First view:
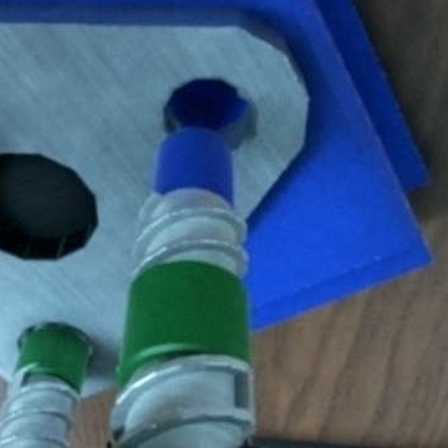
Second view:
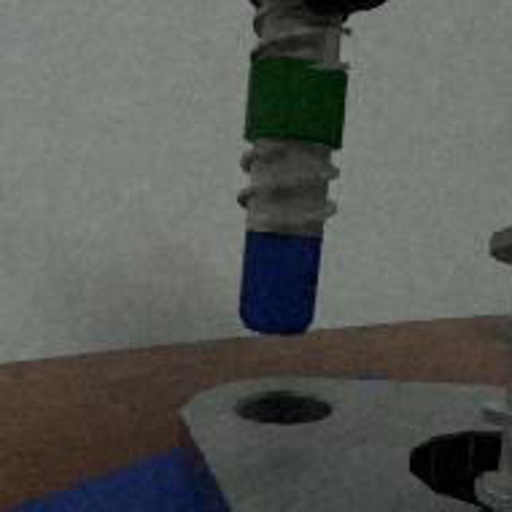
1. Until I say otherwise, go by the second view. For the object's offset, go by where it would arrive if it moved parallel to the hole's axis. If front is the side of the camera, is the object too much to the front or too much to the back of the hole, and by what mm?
Too much to the front, 3.3 mm.
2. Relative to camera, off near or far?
Near
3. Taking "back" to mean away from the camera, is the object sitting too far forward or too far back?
too far forward
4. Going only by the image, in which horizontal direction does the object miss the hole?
Leftward
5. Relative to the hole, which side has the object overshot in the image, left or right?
Left
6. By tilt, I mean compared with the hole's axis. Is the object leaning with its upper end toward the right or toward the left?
Its upper end is leaning toward the right.
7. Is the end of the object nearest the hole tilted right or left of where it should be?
left
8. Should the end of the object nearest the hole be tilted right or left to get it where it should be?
right
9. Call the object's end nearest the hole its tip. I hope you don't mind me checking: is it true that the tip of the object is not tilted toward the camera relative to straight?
No
